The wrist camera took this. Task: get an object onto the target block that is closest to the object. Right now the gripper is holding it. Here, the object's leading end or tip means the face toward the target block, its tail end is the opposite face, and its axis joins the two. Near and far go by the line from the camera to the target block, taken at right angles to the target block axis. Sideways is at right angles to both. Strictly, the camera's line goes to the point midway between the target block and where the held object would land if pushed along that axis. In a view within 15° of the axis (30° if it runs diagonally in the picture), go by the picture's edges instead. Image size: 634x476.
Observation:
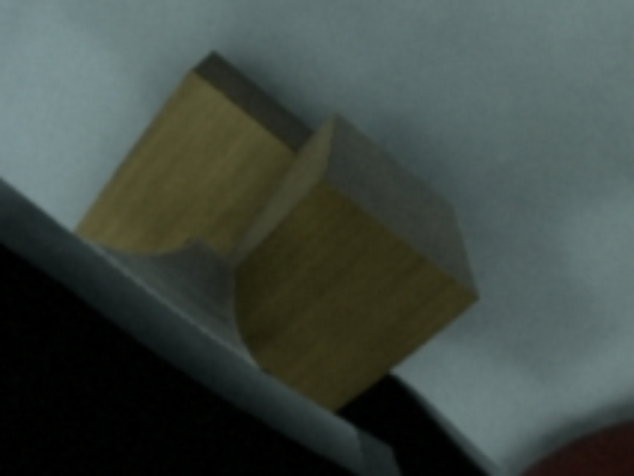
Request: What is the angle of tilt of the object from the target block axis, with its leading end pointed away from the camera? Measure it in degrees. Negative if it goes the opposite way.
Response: 1
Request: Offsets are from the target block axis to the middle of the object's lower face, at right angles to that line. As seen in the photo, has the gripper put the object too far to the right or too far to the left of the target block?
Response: It has put it too far to the right.
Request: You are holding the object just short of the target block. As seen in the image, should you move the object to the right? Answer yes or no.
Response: No
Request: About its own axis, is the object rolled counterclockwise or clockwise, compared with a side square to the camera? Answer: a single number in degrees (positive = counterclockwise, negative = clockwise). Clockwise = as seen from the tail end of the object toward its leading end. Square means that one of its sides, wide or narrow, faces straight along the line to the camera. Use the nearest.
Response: -28
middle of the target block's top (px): (166, 221)
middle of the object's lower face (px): (294, 265)
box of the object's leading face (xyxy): [156, 109, 457, 379]
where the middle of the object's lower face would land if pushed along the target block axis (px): (295, 263)
